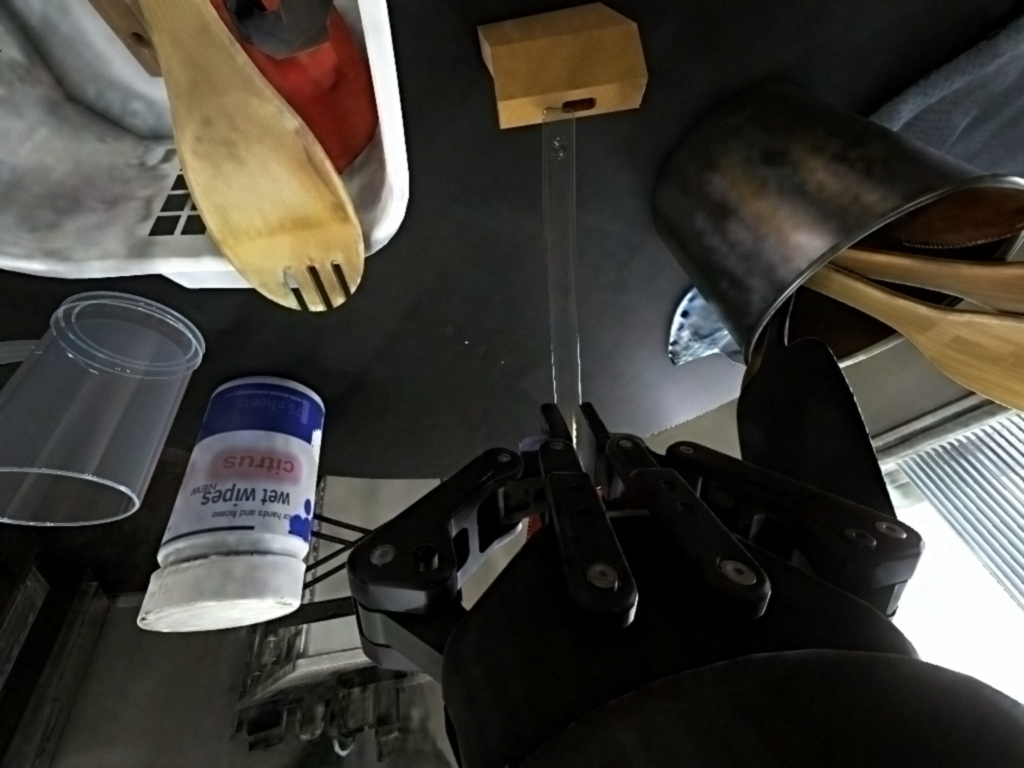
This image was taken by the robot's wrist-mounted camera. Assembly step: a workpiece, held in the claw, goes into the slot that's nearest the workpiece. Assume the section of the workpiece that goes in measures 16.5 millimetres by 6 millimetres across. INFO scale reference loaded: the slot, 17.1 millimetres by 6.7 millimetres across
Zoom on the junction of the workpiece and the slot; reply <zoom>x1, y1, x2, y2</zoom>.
<zoom>490, 70, 630, 210</zoom>
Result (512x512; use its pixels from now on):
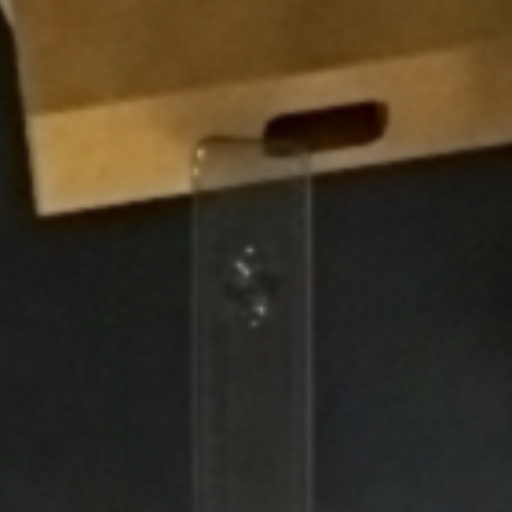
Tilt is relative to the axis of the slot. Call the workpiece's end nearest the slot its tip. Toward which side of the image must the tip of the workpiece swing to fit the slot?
Left
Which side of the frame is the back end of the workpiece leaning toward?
Left
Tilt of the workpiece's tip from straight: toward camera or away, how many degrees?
Toward, 2.3°
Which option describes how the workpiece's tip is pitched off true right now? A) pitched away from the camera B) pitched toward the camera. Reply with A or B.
B
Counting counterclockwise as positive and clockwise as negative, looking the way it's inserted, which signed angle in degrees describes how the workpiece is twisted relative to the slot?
-7.4°
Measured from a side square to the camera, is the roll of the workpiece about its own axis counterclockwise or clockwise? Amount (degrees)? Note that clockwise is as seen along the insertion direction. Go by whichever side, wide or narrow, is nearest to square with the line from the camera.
Clockwise, 11.9°
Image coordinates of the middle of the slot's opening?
(325, 130)
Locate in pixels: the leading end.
(251, 149)
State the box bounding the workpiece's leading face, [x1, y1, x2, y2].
[193, 130, 309, 167]
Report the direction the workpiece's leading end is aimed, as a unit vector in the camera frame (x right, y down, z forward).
[-0.01, -0.99, 0.10]
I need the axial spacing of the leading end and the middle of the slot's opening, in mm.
1 mm
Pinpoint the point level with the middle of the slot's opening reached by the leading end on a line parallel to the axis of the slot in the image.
(249, 139)
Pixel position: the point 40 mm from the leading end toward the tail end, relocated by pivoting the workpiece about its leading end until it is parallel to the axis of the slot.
(294, 412)
